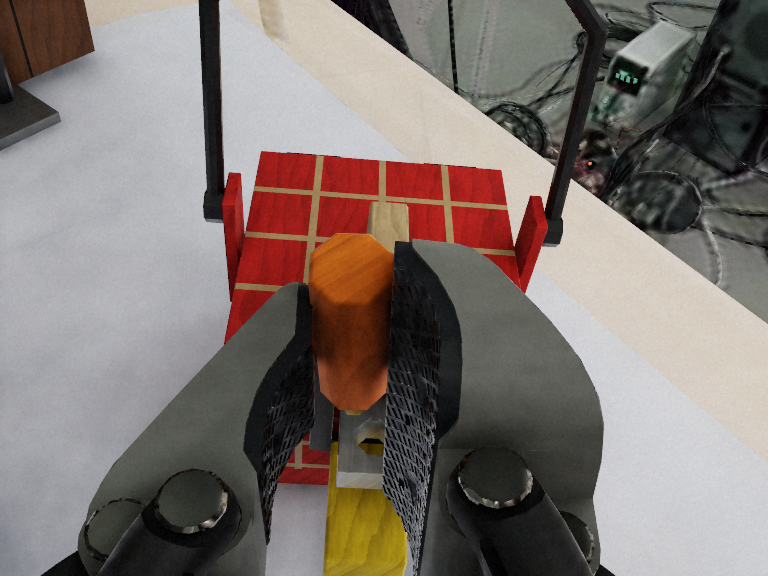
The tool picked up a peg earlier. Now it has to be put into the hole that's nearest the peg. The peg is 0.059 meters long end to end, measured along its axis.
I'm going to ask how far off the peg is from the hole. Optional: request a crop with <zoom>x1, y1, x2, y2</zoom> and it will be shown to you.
<zoom>250, 270, 470, 490</zoom>
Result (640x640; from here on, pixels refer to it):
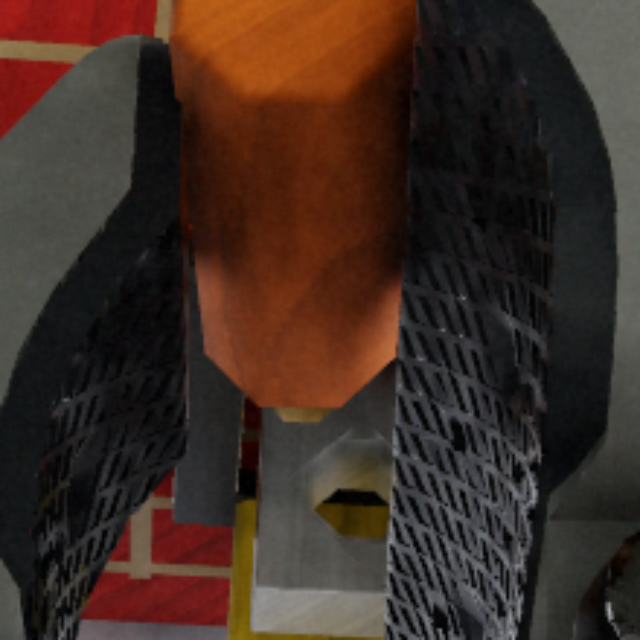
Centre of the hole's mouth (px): (361, 489)
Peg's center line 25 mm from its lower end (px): (300, 263)
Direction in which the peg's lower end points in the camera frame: [-0.03, 0.51, 0.86]
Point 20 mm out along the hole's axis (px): (385, 341)
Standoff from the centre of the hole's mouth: 9.0 mm
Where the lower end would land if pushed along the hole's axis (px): (295, 467)
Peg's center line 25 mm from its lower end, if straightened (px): (326, 194)

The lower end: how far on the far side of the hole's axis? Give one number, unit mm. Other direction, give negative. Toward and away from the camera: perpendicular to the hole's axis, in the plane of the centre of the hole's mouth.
1.2

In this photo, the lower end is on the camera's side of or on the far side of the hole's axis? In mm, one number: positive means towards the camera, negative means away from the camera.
-1.2

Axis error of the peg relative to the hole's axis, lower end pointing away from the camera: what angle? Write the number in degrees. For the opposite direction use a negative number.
13

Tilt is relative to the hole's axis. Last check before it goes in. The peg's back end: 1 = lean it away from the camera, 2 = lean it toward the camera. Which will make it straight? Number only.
1
